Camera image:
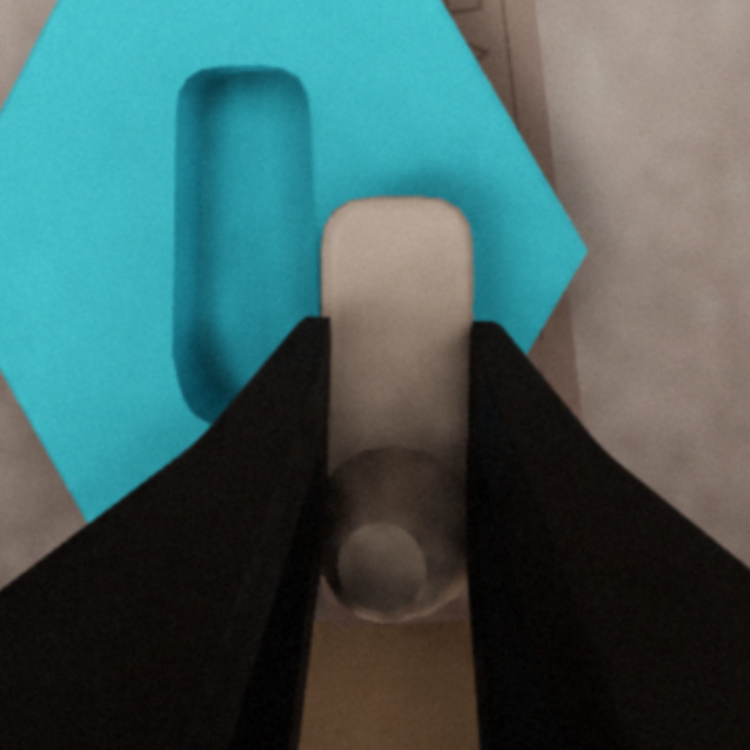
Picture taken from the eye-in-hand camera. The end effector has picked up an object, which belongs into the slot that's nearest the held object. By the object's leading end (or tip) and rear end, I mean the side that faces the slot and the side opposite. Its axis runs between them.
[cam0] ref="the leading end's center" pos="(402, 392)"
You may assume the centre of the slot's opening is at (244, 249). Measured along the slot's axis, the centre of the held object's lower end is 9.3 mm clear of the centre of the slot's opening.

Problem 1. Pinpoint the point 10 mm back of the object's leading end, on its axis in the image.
(392, 410)
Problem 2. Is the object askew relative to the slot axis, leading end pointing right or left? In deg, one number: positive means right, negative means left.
0
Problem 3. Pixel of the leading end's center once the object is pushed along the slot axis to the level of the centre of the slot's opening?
(411, 374)
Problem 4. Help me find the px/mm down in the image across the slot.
7.7
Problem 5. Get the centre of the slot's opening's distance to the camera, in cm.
13.6 cm
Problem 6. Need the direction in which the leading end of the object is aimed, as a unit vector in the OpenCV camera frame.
[0.12, 0.00, 0.99]
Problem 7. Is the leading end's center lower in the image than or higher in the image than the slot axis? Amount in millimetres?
16 mm lower
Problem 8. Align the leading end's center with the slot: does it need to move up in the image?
Yes
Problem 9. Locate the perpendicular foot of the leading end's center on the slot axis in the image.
(223, 258)
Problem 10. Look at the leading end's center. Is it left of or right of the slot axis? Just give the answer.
Right
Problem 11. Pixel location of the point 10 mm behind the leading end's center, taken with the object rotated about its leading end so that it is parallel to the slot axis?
(391, 414)
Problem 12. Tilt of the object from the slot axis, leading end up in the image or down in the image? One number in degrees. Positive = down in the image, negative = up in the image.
3
